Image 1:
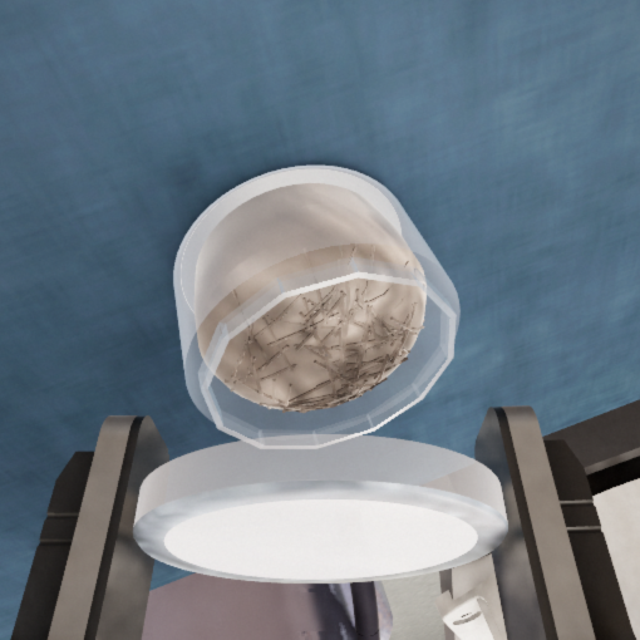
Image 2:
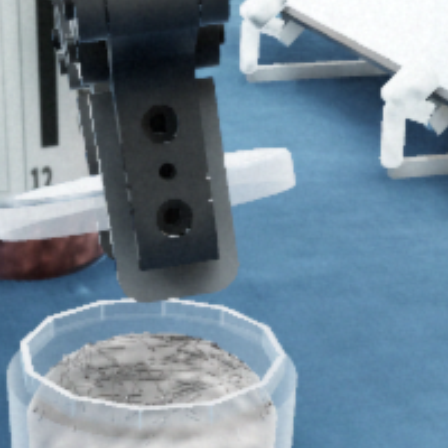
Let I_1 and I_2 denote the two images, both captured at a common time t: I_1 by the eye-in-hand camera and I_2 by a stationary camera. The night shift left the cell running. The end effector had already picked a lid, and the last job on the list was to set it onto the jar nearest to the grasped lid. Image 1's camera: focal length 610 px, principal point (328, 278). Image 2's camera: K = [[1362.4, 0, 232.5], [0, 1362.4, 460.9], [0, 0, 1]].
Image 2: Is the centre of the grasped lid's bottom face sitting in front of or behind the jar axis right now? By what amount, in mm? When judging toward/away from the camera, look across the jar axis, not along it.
Behind, 10 mm
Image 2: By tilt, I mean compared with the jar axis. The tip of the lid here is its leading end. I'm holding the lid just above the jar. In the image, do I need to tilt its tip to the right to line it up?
No
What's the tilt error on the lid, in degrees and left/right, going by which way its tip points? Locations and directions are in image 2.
11° right
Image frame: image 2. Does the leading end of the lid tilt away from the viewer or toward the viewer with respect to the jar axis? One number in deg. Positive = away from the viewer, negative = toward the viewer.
-15
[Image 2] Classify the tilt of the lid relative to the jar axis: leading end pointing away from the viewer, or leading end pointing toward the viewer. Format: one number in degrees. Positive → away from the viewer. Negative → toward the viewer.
-15
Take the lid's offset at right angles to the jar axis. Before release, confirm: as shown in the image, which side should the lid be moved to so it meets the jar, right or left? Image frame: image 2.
Right
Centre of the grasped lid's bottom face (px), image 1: (321, 504)
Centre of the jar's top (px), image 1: (335, 372)
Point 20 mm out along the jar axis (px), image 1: (366, 454)
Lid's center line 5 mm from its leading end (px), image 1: (321, 534)
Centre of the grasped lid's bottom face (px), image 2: (146, 209)
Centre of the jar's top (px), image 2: (152, 349)
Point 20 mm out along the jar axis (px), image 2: (153, 258)
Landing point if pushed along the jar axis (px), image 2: (146, 328)
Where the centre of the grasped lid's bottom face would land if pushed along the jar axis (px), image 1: (286, 385)
